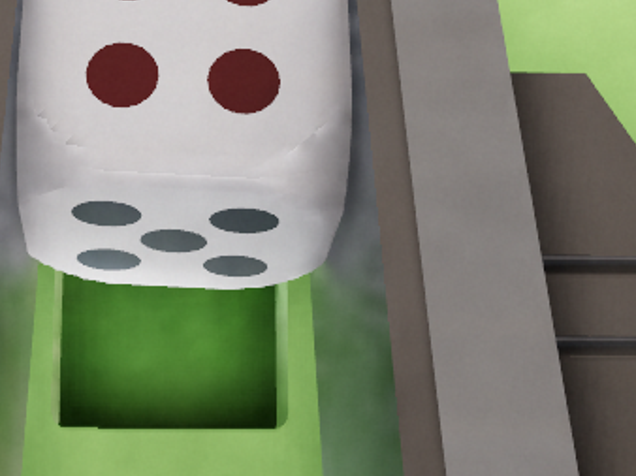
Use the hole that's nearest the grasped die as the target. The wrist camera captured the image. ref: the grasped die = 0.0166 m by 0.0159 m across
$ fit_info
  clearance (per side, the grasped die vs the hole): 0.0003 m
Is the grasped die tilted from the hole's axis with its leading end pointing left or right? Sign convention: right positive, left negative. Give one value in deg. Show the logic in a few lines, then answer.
Leading end at x=176, y=162
10 mm back along its center line: x=181, y=85
If it were straight, that would be at x=180, y=110
The difference has a component of 1.6 px right
At about 19.36 px/mm, that's 1.6 / 19.36 = 0.1 mm
Its tail end leans asin(0.1 / 10) = 1° that way, so its leading end points left
So: -1
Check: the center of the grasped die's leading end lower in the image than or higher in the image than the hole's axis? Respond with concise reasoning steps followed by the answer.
Leading end at x=176, y=162, hole at x=170, y=315
Gap along the axis ≈ 24.9 mm
Pushed straight in, it lands at x=169, y=251
Its miss has a component of 64.2 px up in the image
Scale that way ≈ 13.29 px/mm
Offset = 64.2 / 13.29 = 4.8 mm
So: higher
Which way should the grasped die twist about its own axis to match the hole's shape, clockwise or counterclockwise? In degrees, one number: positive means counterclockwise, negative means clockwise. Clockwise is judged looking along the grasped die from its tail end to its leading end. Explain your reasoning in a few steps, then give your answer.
Across its leading end, its midline runs from x=33, y=154 to x=318, y=169
Matched to the hole, that would run from x=33, y=160 to x=318, y=164
So it's rolled about 2° clockwise
So: 2
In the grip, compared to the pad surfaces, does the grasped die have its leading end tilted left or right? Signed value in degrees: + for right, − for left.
0
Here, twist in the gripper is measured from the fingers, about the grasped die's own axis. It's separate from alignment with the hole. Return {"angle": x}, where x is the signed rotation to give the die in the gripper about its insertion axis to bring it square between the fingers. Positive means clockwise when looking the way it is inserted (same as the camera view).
{"angle": -2}
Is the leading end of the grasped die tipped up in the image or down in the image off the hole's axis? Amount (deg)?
down, 8°
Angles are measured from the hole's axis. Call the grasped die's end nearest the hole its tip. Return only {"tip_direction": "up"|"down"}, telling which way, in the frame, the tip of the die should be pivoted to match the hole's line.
{"tip_direction": "up"}
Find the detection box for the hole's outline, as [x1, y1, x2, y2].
[50, 205, 289, 429]
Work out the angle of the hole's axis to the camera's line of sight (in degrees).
10°
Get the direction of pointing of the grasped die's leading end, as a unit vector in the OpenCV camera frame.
[-0.03, 0.38, 0.92]
